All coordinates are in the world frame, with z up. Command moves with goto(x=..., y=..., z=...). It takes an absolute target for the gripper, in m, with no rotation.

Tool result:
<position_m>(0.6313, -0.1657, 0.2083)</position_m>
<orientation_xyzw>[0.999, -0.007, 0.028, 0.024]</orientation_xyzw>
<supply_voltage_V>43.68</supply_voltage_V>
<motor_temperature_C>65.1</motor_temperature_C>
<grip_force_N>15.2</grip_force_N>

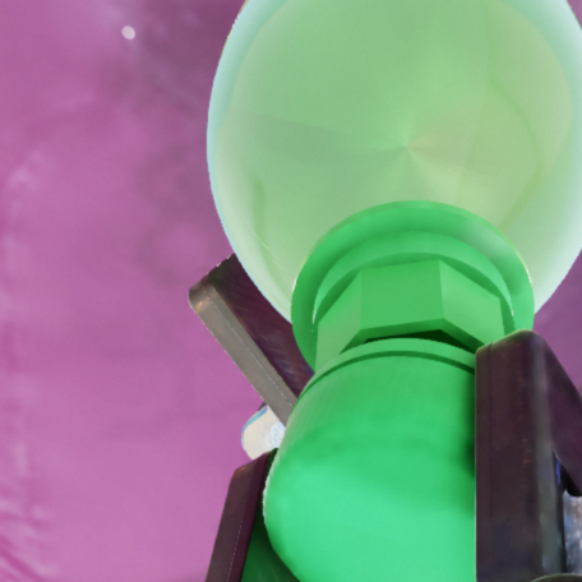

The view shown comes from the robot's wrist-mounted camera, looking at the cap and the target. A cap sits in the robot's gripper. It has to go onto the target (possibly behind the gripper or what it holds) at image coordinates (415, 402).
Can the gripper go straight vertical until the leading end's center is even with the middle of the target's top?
goto(x=0.6313, y=-0.1657, z=0.2031)
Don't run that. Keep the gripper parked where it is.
goto(x=0.6313, y=-0.1657, z=0.2083)
